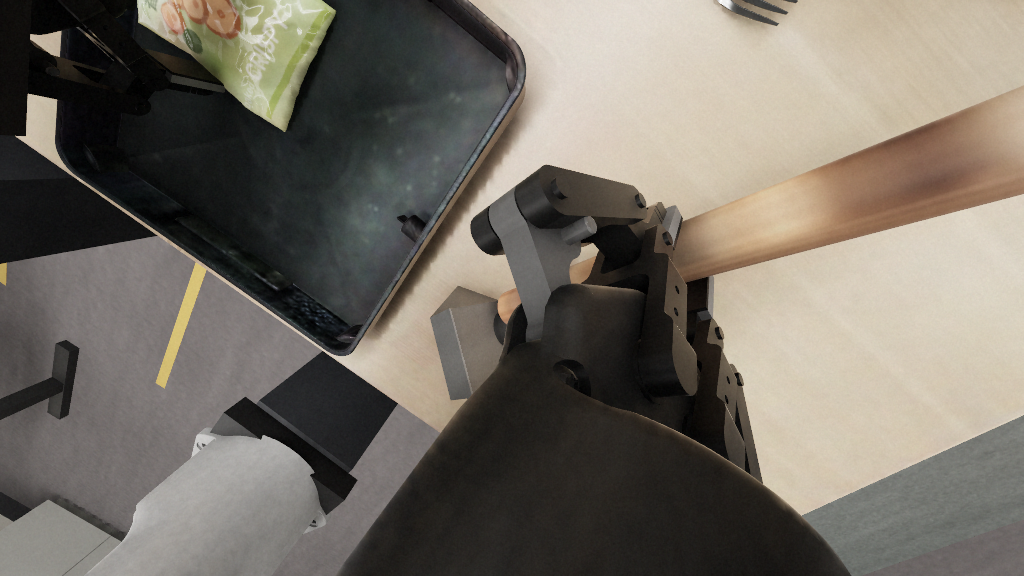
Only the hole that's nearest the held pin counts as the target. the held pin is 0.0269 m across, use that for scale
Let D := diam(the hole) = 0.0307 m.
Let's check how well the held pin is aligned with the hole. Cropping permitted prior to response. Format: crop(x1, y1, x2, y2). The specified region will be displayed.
crop(420, 240, 560, 380)
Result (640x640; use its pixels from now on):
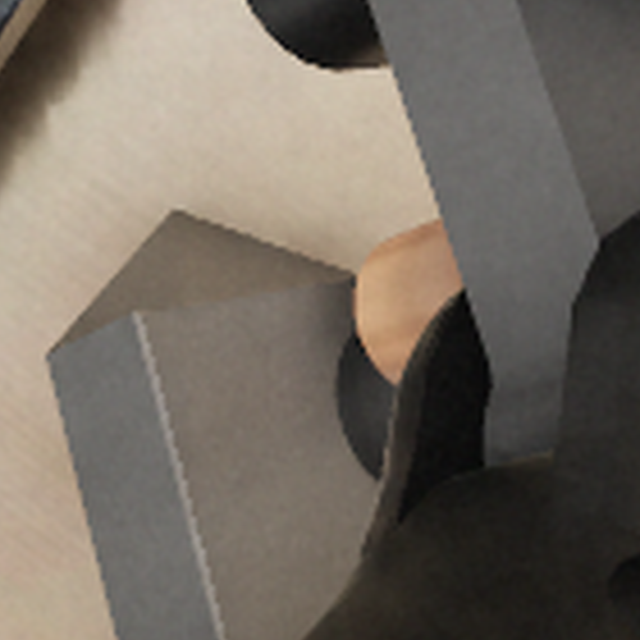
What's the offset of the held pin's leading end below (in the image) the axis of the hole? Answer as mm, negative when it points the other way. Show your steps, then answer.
Leading end at x=413, y=317, hole at x=408, y=404
Gap along the axis ≈ 5.6 mm
Pushed straight in, it lands at x=390, y=326
Its miss has a component of 79.9 px up in the image
Scale that way ≈ 6.12 px/mm
Offset = 79.9 / 6.12 = 13.1 mm
Answer: -13.1
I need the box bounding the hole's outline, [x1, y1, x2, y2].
[335, 313, 476, 499]
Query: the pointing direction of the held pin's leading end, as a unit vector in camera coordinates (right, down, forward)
[-0.64, 0.26, 0.72]
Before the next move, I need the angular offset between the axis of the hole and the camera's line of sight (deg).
45 deg
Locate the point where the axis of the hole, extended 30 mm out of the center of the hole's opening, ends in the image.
x=543, y=360
